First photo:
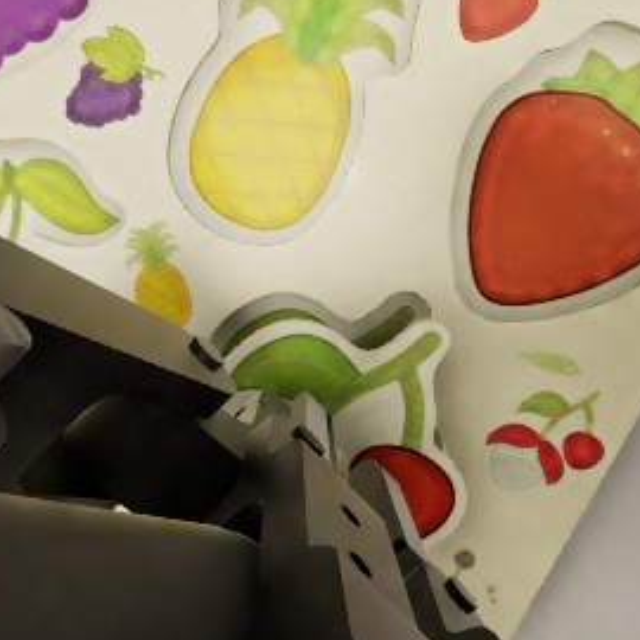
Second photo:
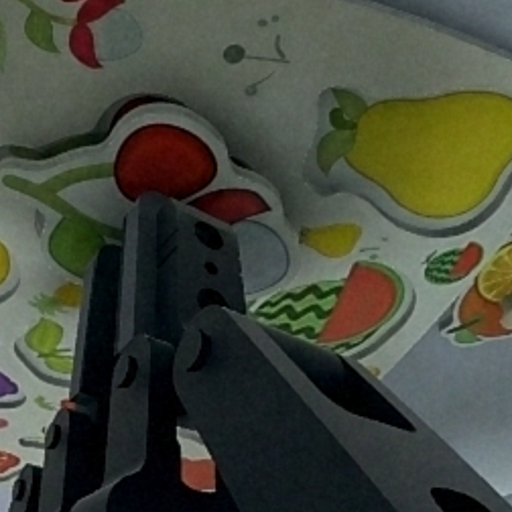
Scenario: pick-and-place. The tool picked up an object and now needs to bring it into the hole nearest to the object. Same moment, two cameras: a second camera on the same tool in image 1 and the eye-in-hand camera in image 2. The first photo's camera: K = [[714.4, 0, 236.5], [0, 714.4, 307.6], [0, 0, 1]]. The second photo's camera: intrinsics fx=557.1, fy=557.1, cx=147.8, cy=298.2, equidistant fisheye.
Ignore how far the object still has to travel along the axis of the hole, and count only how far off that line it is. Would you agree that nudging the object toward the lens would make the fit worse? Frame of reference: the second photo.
Yes
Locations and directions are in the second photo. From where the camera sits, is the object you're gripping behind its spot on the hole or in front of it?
In front
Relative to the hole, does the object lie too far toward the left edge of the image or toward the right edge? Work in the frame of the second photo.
It lies too far toward the right edge.
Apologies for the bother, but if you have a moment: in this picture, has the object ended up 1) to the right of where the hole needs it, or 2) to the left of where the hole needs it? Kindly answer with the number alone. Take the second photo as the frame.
1
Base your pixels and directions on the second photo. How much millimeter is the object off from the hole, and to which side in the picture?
2.5 mm to the right
